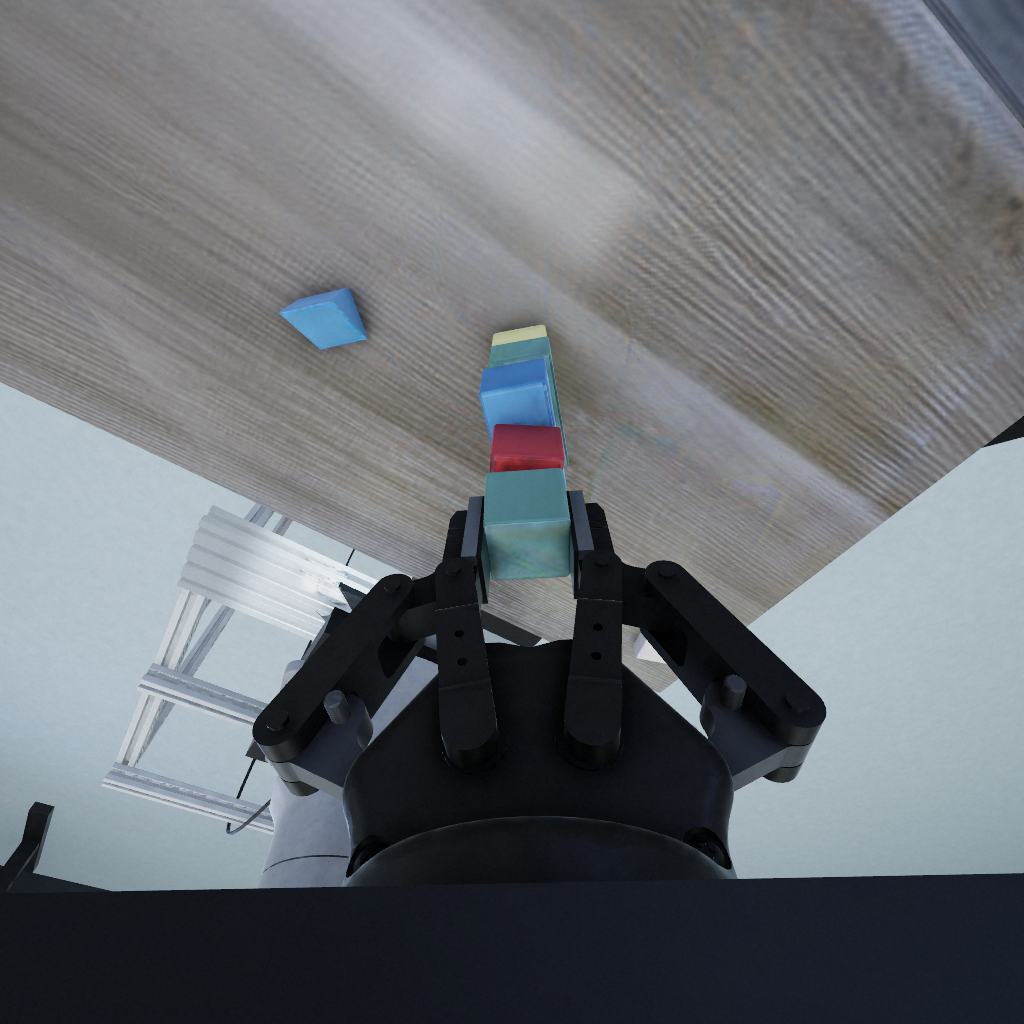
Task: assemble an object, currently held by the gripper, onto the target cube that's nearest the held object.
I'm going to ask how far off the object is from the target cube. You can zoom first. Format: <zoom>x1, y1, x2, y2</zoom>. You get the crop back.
<zoom>410, 420, 570, 580</zoom>
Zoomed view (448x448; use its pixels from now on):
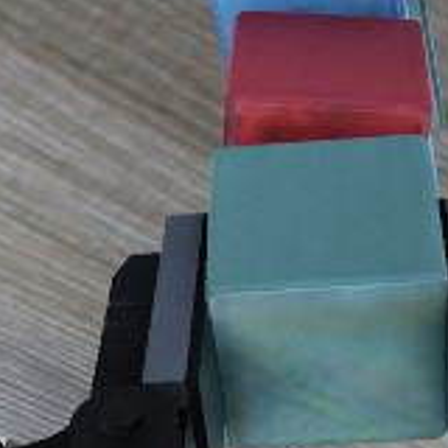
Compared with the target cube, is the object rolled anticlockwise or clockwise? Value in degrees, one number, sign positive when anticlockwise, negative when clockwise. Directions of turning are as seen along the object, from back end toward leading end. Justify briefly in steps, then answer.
Across its leading end, its midline runs from [220, 227] to [429, 215]
Matched to the target cube, that would run from [220, 217] to [428, 225]
So it's rolled about 7° anticlockwise
Answer: 7
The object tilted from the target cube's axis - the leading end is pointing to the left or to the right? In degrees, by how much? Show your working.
Leading end at [324, 221]
20 mm back along its center line: [328, 323]
If it were straight, that would be at [325, 305]
The difference has a component of 3.2 px to the right
At about 7.7 px/mm, that's 3.2 / 7.7 = 0.4 mm
Its back end leans asin(0.4 / 20) = 1° that way, so its leading end points to the left
Answer: left, 1 degree
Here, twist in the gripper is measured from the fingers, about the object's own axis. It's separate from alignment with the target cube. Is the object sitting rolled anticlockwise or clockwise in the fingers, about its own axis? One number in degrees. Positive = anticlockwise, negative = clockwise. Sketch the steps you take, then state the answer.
Across its leading end, its midline runs from [220, 227] to [429, 215]
Square in the fingers, that would run from [220, 227] to [429, 215]
So it's rolled about 0°
Answer: 0
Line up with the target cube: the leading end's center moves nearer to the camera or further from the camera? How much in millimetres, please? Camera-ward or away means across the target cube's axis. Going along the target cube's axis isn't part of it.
nearer, 0.3 mm
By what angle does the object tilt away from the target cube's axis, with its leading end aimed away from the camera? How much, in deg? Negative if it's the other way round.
-9
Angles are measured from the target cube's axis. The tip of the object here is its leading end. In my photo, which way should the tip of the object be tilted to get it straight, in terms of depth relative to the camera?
Away from the camera
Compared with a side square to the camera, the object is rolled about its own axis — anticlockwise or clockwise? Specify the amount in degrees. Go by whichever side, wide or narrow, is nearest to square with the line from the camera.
anticlockwise, 2 degrees
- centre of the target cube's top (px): [322, 191]
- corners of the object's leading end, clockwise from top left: [209, 142], [428, 129], [430, 293], [231, 304]
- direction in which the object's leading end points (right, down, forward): [0.00, -0.68, 0.73]
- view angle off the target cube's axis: 32 degrees
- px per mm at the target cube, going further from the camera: 5.9
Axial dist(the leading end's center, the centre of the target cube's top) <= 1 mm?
no
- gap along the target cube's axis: 7.8 mm
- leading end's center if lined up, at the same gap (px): [322, 220]
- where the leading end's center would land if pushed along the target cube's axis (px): [324, 192]
